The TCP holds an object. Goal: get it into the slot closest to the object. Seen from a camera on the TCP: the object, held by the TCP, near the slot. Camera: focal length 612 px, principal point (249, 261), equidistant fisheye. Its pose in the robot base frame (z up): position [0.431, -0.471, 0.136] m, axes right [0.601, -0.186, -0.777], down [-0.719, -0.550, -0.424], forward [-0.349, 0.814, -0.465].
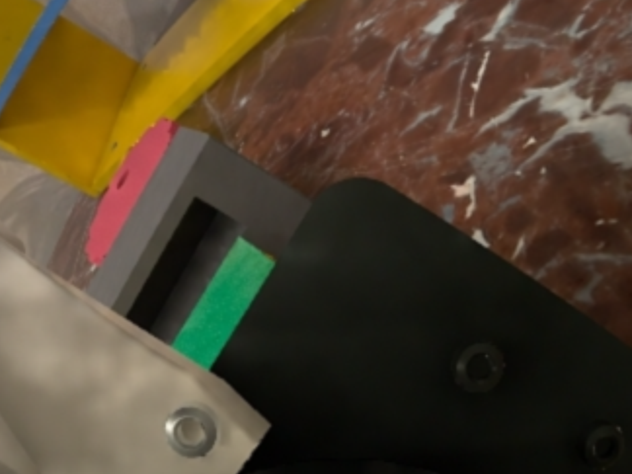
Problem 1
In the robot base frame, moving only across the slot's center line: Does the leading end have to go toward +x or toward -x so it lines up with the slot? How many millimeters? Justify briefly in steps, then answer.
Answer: Move to the right ≈ -13.0 mm, along [0.51, 0.18, -0.84]
Move toward the bottom of the picture ≈ -11.7 mm, along [-0.79, -0.28, -0.54]
x: -13.0 × 0.51 + -11.7 × -0.79 = 2.6 mm
Answer: +x, 2.6 mm

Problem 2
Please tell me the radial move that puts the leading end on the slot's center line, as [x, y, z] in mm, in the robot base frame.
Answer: [2.6, 0.9, 17.3]

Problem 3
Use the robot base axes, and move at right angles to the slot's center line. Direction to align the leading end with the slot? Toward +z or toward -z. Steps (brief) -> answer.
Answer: Move to the right ≈ -13.0 mm, along [0.51, 0.18, -0.84]
Move toward the bottom of the picture ≈ -11.7 mm, along [-0.79, -0.28, -0.54]
z: -13.0 × -0.84 + -11.7 × -0.54 = 17.2 mm
Answer: +z

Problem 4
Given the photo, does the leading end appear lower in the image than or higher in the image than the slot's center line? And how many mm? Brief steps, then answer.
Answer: Leading end at (213, 321), slot at (175, 291)
Gap along the axis ≈ 8.5 mm
Pushed straight in, it lands at (207, 313)
Its miss has a component of 27.0 px toward the bottom of the picture
Scale that way ≈ 2.3 px/mm
Offset = 27.0 / 2.3 = 11.7 mm
Answer: lower, 11.7 mm

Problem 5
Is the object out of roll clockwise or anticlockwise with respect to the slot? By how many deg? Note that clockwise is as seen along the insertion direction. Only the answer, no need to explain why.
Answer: clockwise, 1°

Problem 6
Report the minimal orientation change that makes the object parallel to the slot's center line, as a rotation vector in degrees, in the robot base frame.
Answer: [0, 0, 0]

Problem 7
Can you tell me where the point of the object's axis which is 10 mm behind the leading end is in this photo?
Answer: (222, 331)

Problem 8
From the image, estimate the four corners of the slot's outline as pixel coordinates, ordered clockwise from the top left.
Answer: (194, 195), (247, 226), (159, 378), (103, 355)

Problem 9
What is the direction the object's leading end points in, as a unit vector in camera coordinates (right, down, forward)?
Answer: [-0.37, -0.28, 0.88]
